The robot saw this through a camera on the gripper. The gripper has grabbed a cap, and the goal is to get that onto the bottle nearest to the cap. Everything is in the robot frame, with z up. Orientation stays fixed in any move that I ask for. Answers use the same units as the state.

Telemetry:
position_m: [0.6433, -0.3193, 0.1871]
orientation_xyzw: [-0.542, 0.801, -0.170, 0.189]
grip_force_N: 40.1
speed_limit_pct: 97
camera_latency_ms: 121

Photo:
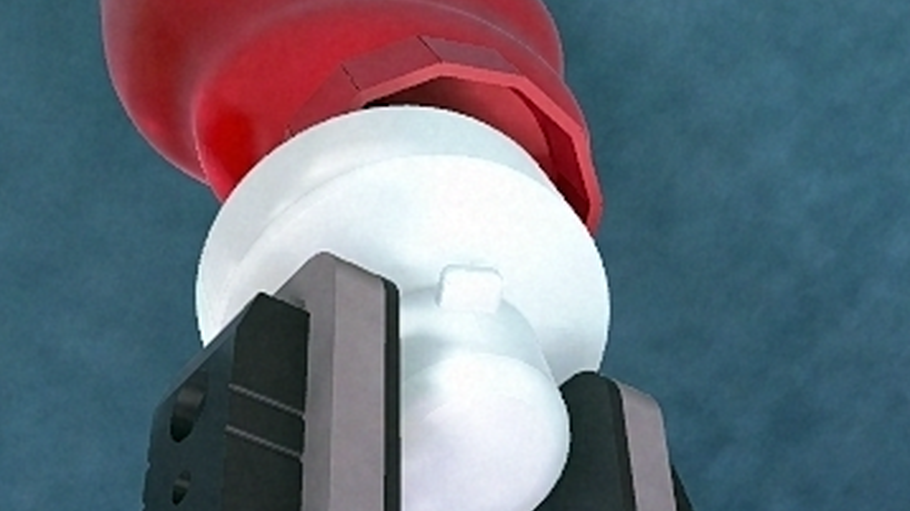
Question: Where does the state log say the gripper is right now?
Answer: [0.6433, -0.3193, 0.1871]

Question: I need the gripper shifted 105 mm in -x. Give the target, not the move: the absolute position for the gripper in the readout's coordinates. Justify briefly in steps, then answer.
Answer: Now at [0.6433, -0.3193, 0.1871]
Move by [-0.1050, 0.0000, 0.0000]
x: 0.6433 - 0.1050 = 0.5383
y: -0.3193 + 0.0000 = -0.3193
z: 0.1871 + 0.0000 = 0.1871
Answer: [0.5383, -0.3193, 0.1871]

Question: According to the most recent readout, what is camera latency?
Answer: 121 ms
